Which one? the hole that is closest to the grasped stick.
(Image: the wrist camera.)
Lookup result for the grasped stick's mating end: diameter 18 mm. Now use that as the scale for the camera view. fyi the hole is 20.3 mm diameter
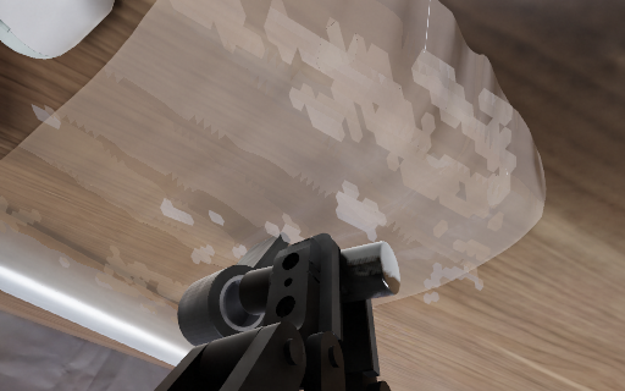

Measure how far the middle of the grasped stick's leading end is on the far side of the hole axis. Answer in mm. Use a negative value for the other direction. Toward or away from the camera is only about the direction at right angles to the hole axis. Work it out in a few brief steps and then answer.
Leading end at [252, 292], hole at [244, 302]
Gap along the axis ≈ 8.3 mm
Pushed straight in, it lands at [241, 296]
Its miss has a component of 0.7 px to the near side
Scale that way ≈ 1.98 px/mm
Offset = 0.7 / 1.98 = 0.4 mm
So: -0.4
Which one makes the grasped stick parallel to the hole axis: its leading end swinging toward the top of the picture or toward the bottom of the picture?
down
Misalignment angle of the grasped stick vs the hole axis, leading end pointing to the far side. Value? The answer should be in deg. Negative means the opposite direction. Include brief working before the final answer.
If it were straight, the grasped stick would be seen about 35° from end-on
It's seen about 49° from end-on
Its rear end leans 49 - 35 = 14° to the far side, so its leading end points to the near side
So: -14
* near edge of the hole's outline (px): [223, 308]
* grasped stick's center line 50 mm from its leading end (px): [359, 273]
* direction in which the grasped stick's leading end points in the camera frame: [-0.84, 0.28, 0.46]
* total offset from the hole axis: 2.8 mm
